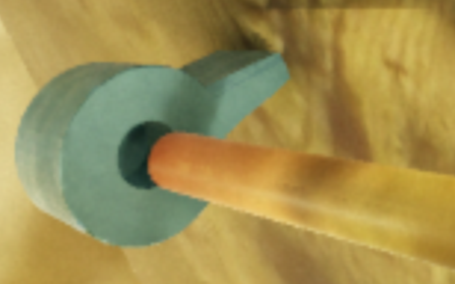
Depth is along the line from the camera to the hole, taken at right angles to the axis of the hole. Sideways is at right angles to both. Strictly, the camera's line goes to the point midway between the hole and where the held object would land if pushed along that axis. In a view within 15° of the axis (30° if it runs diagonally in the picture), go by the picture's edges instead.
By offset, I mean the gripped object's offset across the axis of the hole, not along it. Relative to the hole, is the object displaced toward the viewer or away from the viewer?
Away from the viewer
